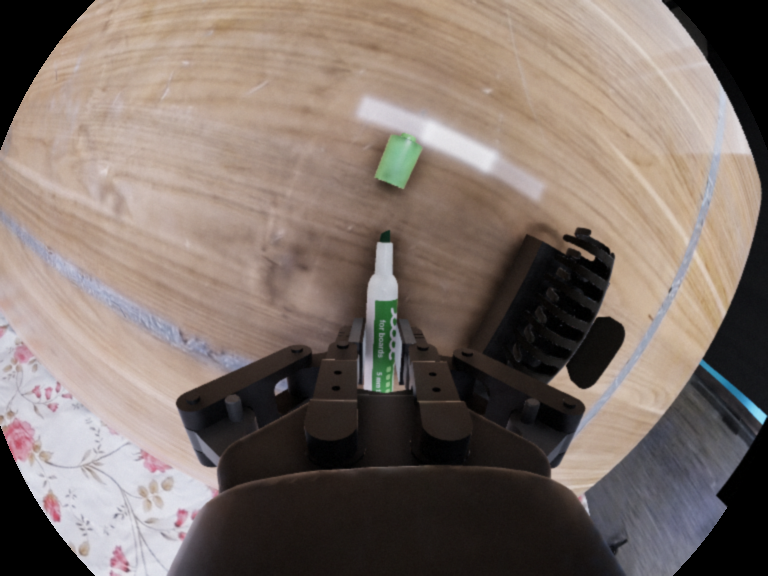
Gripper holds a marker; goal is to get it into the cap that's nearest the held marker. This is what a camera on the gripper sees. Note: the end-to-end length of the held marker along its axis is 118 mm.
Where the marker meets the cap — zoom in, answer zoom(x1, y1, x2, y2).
zoom(330, 140, 490, 300)
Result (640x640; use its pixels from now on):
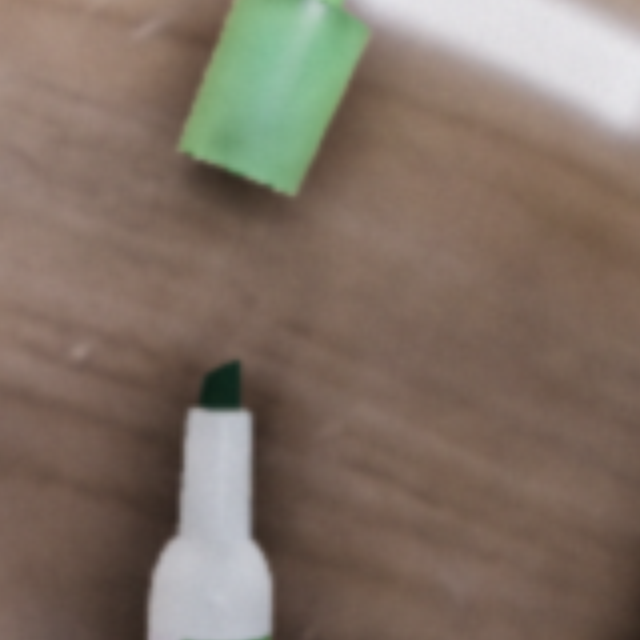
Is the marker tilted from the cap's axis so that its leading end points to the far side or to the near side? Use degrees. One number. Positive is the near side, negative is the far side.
-8
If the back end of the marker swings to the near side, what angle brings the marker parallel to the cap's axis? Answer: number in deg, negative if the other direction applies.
-8
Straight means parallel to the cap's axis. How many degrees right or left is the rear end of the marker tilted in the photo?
20° right.
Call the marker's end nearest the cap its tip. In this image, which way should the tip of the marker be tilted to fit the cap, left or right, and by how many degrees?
Right, 20 degrees
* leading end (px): (228, 359)
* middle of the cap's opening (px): (236, 172)
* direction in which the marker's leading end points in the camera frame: [0.04, -0.97, -0.23]
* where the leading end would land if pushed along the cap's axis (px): (296, 197)
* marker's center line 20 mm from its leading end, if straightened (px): (170, 499)
